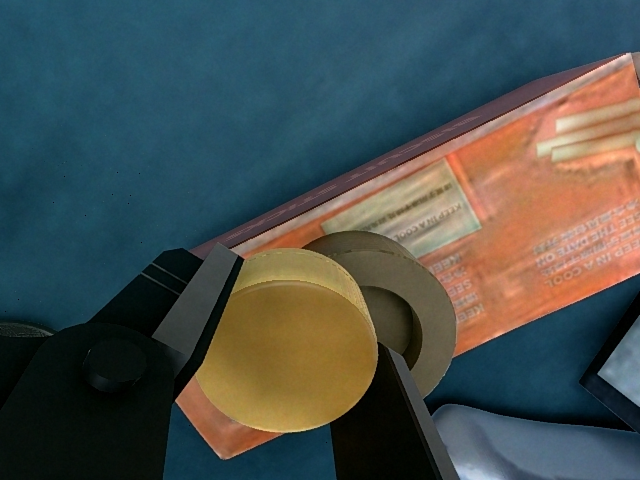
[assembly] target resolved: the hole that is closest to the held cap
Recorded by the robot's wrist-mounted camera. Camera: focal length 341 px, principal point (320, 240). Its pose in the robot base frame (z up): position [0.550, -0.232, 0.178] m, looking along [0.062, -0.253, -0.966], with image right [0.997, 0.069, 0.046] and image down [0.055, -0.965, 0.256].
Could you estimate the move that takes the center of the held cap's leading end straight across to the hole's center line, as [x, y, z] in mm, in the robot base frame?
[24.4, -19.4, 0.0]
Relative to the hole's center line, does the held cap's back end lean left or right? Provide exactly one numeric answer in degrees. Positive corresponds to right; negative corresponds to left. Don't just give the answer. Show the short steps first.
Leading end at (288, 320)
10 mm back along its center line: (287, 343)
If it were straight, that would be at (287, 341)
The difference has a component of 0.1 px right
At about 4.38 px/mm, that's 0.1 / 4.38 = 0.0 mm
Its back end leans asin(0.0 / 10) = 0° that way
Answer: 0
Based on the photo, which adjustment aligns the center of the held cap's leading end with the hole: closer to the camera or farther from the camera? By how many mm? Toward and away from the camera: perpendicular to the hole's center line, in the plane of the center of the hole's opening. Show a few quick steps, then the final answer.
Leading end at (288, 320), hole at (361, 343)
Gap along the axis ≈ 22.1 mm
Pushed straight in, it lands at (291, 286)
Its miss has a component of 66.1 px closer to the camera
Scale that way ≈ 2.76 px/mm
Offset = 66.1 / 2.76 = 23.9 mm
Answer: farther, 23.9 mm
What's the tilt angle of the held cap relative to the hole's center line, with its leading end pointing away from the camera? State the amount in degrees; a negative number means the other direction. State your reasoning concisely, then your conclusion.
If it were straight, the held cap would be seen about 28° from end-on
It's seen about 32° from end-on
Its back end leans 32 - 28 = 4° farther from the camera, so its leading end points closer to the camera
Answer: -4
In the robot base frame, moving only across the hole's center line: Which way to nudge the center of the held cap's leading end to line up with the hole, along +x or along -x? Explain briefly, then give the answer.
Move right ≈ 20.0 mm, along [0.98, 0.20, 0.00]
Move farther from the camera ≈ 24.0 mm, along [0.20, -0.98, 0.00]
x: 20.0 × 0.98 + 24.0 × 0.2 = 24.4 mm
Answer: +x
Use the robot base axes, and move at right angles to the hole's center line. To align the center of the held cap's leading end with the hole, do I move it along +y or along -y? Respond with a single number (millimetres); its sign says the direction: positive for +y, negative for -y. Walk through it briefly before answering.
Move right ≈ 20.0 mm, along [0.98, 0.20, 0.00]
Move farther from the camera ≈ 24.0 mm, along [0.20, -0.98, 0.00]
y: 20.0 × 0.2 + 24.0 × -0.98 = -19.5 mm
Answer: -19.5
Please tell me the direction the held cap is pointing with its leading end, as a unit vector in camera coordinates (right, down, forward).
[-0.06, -0.32, 0.95]
